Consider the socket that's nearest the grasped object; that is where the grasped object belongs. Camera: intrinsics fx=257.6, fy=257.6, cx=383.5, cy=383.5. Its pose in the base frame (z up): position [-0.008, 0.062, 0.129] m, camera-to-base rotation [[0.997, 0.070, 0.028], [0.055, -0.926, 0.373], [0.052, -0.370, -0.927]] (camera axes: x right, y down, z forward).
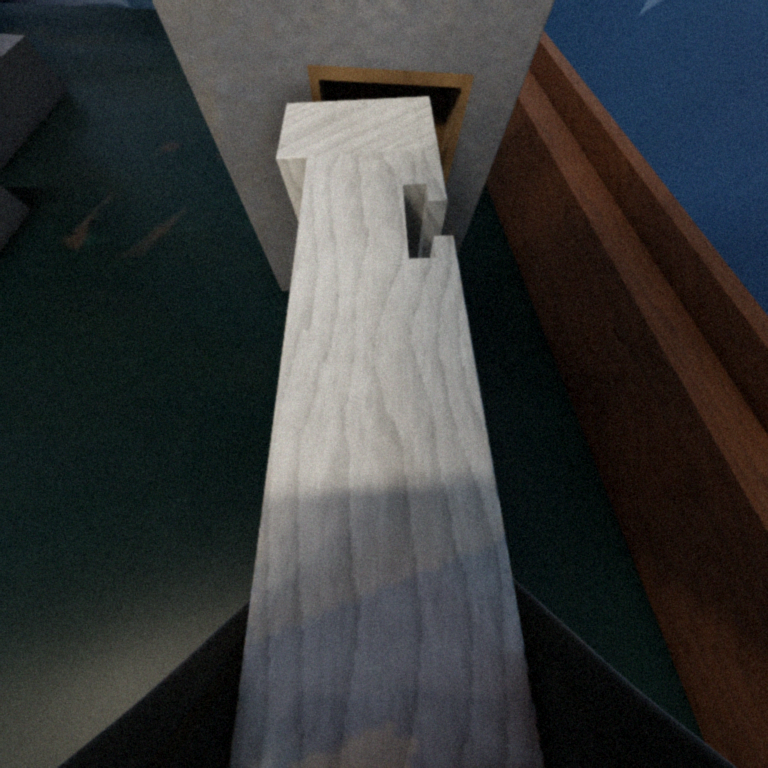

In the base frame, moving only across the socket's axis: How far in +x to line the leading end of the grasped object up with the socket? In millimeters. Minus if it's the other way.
8.5
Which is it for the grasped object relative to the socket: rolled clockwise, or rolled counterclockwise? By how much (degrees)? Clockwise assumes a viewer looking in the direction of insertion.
Counterclockwise, 4°
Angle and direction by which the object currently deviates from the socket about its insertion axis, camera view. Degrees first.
4° counterclockwise
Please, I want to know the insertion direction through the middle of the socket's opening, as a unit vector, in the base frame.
[-0.09, 1.00, 0.00]
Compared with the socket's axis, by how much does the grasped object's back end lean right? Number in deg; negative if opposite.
-1
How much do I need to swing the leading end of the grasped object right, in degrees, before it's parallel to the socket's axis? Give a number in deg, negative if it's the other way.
-1
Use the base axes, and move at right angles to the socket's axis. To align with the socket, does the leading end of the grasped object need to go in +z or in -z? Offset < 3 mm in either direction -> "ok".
ok
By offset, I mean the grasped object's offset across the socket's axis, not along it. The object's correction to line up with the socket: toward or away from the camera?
Away
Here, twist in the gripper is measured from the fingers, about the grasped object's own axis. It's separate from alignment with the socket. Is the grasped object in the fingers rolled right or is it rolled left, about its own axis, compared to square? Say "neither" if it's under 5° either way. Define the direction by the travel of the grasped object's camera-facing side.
neither
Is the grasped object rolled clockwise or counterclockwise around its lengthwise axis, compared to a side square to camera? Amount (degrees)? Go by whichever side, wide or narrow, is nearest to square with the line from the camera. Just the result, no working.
Counterclockwise, 5°
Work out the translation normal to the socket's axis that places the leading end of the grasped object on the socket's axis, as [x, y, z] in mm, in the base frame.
[8.5, 0.8, -0.4]
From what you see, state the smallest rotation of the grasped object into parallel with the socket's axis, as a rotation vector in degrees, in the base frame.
[-1, 0, 1]
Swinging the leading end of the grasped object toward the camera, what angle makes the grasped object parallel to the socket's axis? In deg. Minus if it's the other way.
-1
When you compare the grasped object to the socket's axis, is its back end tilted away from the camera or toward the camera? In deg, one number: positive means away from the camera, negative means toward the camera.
1
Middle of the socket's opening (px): [387, 167]
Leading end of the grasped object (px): [364, 179]
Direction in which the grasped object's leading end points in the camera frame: [-0.03, -0.93, 0.36]
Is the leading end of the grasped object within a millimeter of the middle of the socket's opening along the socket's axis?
No
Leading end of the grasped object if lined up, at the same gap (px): [387, 181]
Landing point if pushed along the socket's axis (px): [364, 165]
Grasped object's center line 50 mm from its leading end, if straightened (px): [366, 287]
